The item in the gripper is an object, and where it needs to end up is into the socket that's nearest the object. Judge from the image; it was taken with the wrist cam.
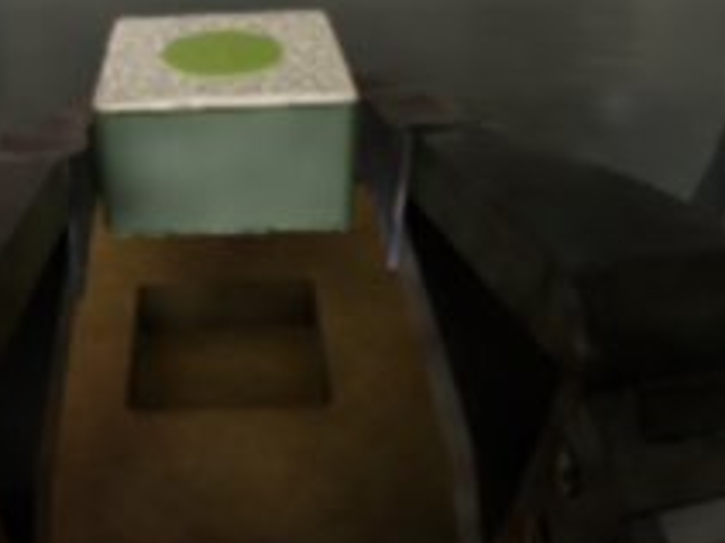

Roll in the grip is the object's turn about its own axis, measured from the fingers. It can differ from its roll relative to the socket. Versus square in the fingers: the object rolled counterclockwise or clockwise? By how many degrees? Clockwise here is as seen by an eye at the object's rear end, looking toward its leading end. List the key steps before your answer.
Across its leading end, its midline runs from (112, 172) to (339, 164)
Square in the fingers, that would run from (112, 173) to (339, 163)
So it's rolled about 1° clockwise
So: clockwise, 1 degree

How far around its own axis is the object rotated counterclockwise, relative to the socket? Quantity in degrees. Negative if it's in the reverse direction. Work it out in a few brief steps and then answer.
Across its leading end, its midline runs from (112, 172) to (339, 164)
Matched to the socket, that would run from (112, 171) to (339, 165)
So it's rolled about 0°
So: 0

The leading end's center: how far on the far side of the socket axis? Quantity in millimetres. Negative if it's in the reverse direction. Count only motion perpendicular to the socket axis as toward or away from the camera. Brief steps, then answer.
Leading end at (226, 168), socket at (227, 341)
Gap along the axis ≈ 46.1 mm
Pushed straight in, it lands at (233, 371)
Its miss has a component of 30.1 px closer to the camera
Scale that way ≈ 3.46 px/mm
Offset = 30.1 / 3.46 = 8.7 mm
So: -8.7

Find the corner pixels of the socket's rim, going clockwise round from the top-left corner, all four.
(135, 284), (315, 278), (333, 404), (124, 411)

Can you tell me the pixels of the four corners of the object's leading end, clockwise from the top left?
(119, 117), (326, 110), (354, 230), (103, 238)

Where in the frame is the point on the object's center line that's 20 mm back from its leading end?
(223, 59)

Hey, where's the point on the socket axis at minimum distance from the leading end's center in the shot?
(219, 142)

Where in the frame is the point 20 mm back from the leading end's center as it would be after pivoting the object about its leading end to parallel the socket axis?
(221, 59)
